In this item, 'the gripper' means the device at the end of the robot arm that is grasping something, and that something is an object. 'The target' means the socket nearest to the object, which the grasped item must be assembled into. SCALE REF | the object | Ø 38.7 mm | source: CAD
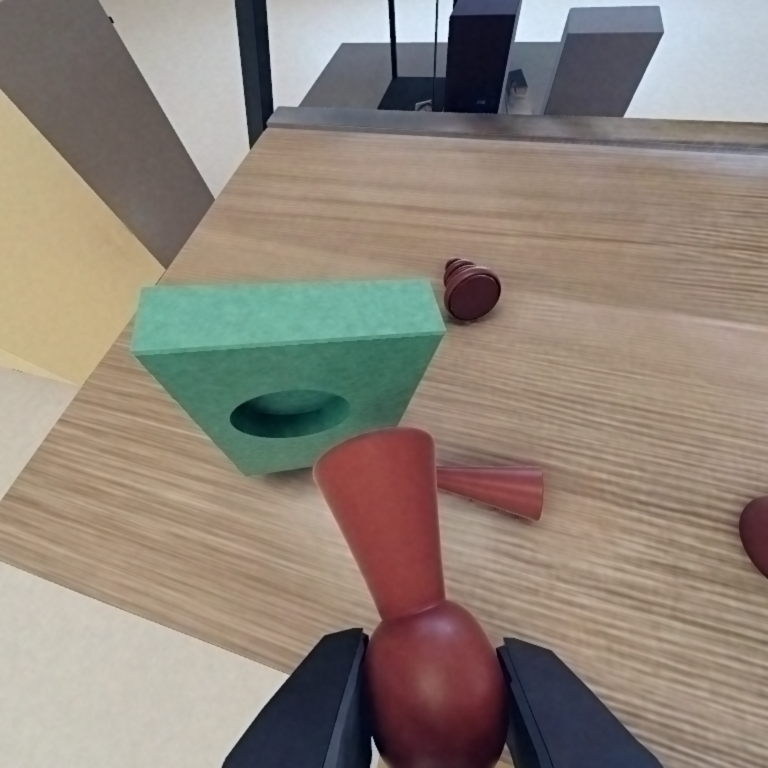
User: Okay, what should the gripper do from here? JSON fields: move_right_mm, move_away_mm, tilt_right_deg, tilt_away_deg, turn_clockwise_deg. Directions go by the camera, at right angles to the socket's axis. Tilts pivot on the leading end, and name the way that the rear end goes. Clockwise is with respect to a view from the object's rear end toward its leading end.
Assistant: {"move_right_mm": -24.3, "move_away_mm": 6.6, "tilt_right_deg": -4, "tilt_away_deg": 6, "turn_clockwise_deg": 0}

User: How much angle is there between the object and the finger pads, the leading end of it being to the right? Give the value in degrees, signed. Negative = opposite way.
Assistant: -15

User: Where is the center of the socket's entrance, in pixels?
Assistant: [293, 417]

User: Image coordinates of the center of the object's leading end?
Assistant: [373, 453]

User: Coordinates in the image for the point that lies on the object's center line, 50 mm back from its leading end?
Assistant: [426, 648]

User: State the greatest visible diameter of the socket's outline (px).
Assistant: 122 px

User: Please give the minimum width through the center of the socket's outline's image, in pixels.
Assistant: 47 px

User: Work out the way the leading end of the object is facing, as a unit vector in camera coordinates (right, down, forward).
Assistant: [-0.27, -0.81, 0.52]

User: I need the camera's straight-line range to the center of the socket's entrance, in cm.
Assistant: 11.8 cm

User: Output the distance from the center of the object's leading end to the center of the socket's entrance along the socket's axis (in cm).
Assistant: 1.91 cm

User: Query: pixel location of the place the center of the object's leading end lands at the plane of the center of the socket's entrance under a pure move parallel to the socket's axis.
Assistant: [363, 399]
